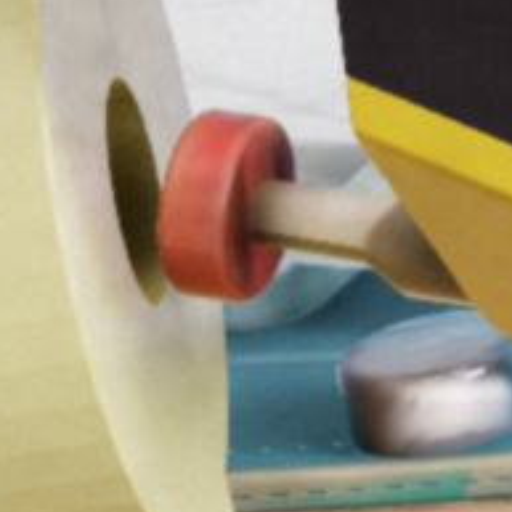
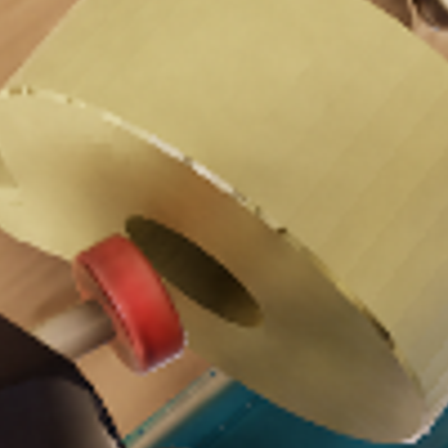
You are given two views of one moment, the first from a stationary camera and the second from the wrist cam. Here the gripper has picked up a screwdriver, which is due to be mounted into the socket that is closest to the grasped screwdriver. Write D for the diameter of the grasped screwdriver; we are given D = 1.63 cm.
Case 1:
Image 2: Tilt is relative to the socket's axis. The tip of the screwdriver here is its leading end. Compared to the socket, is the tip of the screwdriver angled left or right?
Right.
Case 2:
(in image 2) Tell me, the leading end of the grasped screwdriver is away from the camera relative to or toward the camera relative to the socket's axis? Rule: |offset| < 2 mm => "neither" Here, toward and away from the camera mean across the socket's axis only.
neither
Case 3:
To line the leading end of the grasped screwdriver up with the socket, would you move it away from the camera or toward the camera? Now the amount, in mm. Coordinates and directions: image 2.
Away, 0.5 mm
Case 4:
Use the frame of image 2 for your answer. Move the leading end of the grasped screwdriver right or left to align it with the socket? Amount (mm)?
Right, 2.3 mm
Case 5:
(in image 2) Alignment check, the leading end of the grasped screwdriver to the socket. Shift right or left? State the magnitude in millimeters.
Right, 2.3 mm
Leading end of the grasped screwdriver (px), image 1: [193, 200]
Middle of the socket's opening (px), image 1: [137, 191]
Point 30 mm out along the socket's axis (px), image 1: [472, 132]
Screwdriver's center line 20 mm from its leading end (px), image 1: [406, 235]
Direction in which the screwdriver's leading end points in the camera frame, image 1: [-0.92, -0.14, 0.36]
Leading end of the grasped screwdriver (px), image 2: [151, 291]
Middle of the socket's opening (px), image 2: [192, 272]
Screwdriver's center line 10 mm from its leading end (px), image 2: [78, 331]
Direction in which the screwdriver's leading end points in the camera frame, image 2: [0.88, -0.46, 0.09]
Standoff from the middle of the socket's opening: 5.1 mm
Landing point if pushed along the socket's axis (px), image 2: [177, 259]
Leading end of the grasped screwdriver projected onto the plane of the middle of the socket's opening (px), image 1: [136, 210]
